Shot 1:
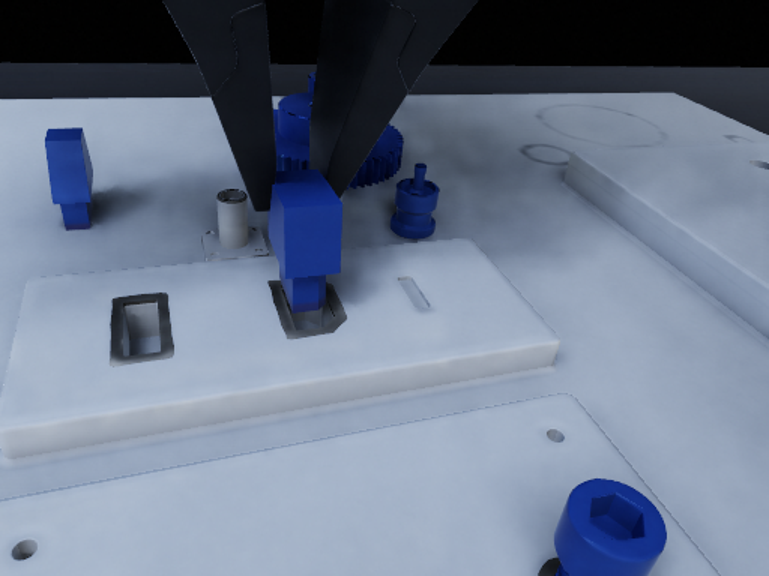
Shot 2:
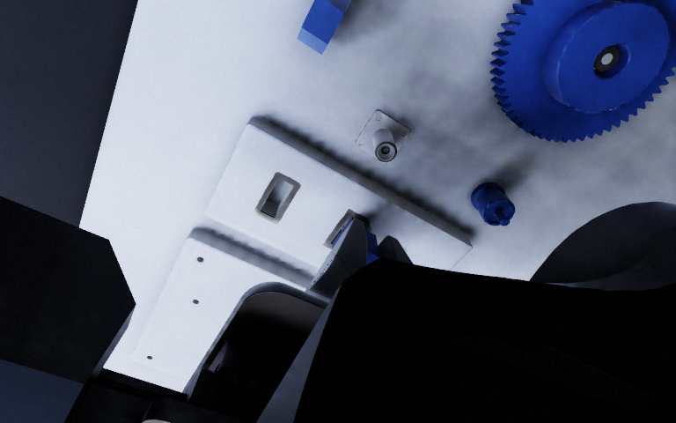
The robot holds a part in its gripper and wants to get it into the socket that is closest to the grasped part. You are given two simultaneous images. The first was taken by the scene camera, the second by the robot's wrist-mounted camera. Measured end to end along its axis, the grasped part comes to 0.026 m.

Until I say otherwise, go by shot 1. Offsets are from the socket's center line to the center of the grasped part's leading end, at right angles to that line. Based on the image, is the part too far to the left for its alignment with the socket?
Yes

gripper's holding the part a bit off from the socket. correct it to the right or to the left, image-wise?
to the right

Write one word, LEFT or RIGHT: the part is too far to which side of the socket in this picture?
LEFT

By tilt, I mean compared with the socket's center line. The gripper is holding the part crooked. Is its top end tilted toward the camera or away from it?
away

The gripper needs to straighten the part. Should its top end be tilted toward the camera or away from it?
toward

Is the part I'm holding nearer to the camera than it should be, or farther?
It's farther than it should be.
